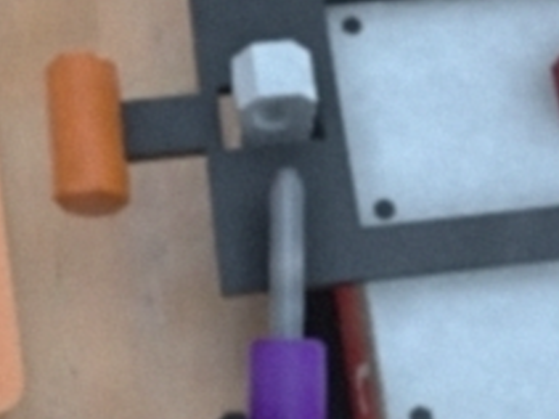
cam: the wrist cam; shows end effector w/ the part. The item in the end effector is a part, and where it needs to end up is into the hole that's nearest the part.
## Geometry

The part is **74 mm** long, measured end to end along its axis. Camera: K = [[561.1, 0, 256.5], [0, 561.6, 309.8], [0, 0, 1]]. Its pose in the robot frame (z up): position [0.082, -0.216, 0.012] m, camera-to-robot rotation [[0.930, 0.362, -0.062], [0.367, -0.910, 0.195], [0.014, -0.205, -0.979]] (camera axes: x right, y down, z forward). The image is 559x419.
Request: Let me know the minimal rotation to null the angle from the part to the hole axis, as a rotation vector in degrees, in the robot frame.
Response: [-4, -2, 8]
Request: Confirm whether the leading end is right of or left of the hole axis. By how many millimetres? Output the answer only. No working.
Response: 0.6 mm right
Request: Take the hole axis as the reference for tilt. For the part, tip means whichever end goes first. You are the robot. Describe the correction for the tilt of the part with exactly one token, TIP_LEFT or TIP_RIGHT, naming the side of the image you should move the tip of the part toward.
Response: TIP_LEFT
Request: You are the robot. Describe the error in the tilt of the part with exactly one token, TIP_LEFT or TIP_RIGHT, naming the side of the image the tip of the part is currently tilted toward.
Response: TIP_RIGHT
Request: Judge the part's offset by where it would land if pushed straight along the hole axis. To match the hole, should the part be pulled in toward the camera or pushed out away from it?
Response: Pushed out
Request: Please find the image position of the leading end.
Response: (287, 169)
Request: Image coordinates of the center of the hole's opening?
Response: (276, 117)
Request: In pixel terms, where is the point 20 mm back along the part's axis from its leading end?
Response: (286, 268)
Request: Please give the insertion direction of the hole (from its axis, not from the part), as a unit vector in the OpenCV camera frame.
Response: [-0.12, -0.97, 0.19]
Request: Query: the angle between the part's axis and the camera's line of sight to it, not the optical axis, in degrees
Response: 69
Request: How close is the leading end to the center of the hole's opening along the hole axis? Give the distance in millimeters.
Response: 13.6 mm
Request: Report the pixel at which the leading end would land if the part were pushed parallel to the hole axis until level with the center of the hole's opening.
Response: (278, 108)
